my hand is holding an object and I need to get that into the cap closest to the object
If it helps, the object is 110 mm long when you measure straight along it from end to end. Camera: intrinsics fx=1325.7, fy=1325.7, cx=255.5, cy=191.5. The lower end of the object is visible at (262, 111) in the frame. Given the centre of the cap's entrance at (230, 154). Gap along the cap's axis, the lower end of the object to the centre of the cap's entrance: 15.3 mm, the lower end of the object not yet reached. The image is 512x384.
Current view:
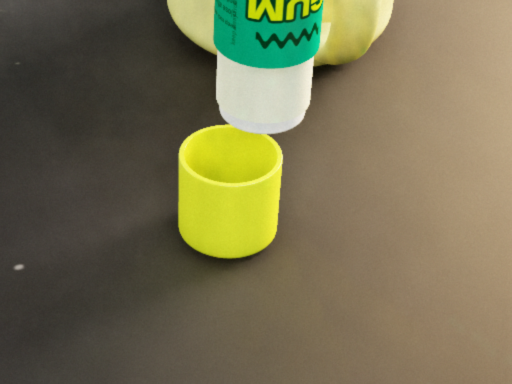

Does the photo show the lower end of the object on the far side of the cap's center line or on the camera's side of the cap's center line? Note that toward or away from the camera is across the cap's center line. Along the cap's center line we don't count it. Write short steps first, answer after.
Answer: Lower end at (262, 111), cap at (230, 154)
Gap along the axis ≈ 15.3 mm
Pushed straight in, it lands at (259, 153)
Its miss has a component of 2.0 px away from the camera
Scale that way ≈ 2.01 px/mm
Offset = 2.0 / 2.01 = 1.0 mm
Answer: far side
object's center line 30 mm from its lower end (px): (267, 20)
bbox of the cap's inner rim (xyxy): [184, 127, 277, 182]
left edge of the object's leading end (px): (219, 108)
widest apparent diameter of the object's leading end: 86 px
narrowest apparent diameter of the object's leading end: 47 px
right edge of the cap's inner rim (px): (277, 156)
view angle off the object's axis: 56°
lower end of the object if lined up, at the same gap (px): (232, 111)
